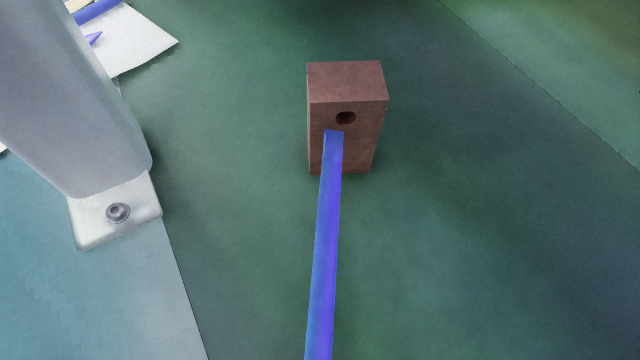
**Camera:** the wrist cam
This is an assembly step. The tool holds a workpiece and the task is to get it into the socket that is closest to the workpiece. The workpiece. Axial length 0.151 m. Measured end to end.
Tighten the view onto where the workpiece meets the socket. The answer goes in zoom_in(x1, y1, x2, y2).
zoom_in(280, 110, 380, 210)
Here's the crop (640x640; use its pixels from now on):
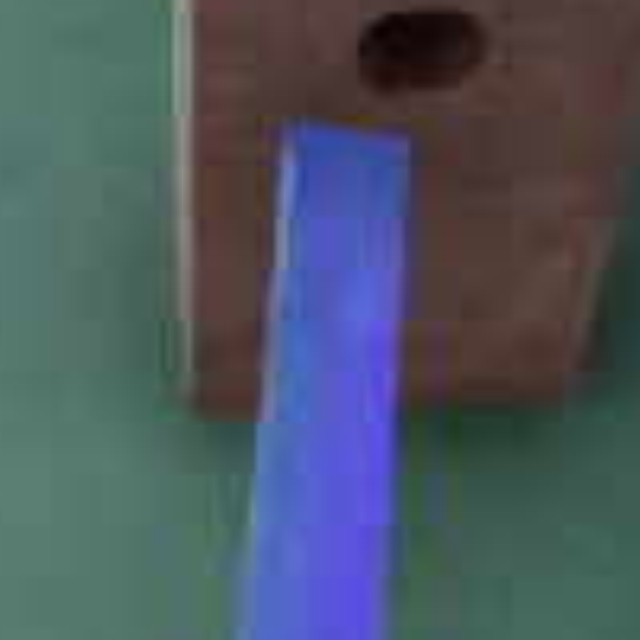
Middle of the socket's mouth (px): (420,51)
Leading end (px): (346,132)
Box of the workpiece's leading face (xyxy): [285, 117, 408, 147]
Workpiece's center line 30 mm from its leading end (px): (319,512)
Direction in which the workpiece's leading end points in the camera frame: [0.08, -0.85, 0.52]
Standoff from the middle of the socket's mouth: 7.0 mm
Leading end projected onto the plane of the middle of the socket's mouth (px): (337,54)
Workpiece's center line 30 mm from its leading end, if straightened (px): (392,514)
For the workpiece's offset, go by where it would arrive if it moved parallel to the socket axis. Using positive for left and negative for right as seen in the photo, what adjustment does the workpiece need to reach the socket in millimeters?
-5.8 mm
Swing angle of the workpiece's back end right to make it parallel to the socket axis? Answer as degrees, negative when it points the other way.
8
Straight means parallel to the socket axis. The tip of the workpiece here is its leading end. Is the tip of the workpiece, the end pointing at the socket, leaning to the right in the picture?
Yes
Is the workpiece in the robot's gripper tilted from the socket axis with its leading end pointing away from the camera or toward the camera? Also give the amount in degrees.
Away, 2°
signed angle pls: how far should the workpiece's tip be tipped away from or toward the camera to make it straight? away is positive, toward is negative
-2°
